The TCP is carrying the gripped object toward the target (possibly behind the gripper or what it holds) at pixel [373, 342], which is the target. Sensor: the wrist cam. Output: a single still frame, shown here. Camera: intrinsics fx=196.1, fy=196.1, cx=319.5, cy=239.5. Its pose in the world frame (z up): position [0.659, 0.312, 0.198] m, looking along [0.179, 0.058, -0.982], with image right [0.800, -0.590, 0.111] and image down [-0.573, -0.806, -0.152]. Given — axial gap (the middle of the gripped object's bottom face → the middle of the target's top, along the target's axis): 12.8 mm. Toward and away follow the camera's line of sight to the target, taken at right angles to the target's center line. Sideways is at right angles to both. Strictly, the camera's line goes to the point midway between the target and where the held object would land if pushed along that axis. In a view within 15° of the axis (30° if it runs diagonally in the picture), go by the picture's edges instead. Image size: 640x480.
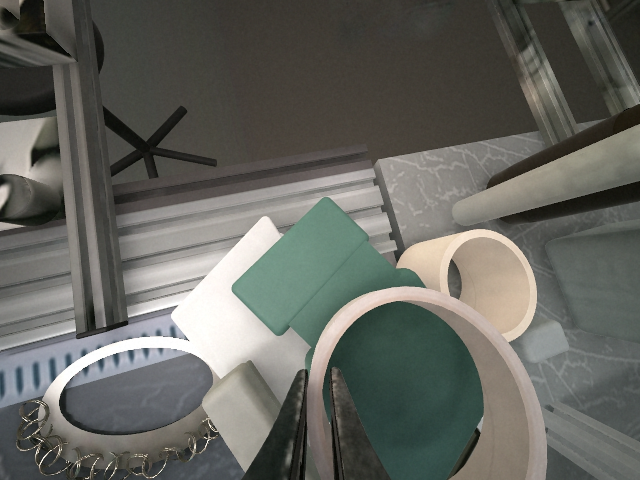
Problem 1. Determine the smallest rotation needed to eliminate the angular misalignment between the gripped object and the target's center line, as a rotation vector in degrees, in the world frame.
[11, 0, 0]
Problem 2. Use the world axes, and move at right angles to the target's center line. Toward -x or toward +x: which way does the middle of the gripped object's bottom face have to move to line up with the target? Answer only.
+x
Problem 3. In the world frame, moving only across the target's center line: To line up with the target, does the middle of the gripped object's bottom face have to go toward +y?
yes
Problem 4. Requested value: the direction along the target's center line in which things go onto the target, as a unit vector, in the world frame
[0.00, 0.00, -1.00]
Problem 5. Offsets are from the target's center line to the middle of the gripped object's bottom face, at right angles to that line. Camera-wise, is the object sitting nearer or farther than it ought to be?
farther
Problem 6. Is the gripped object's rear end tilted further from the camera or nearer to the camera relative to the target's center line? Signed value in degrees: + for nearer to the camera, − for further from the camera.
11
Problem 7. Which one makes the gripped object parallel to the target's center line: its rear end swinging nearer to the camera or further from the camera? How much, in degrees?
further, 11°
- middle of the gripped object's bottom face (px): (401,383)
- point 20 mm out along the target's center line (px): (390,358)
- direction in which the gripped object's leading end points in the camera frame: [0.01, 0.30, 0.95]
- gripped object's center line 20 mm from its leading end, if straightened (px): (427,412)
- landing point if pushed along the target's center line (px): (389,370)
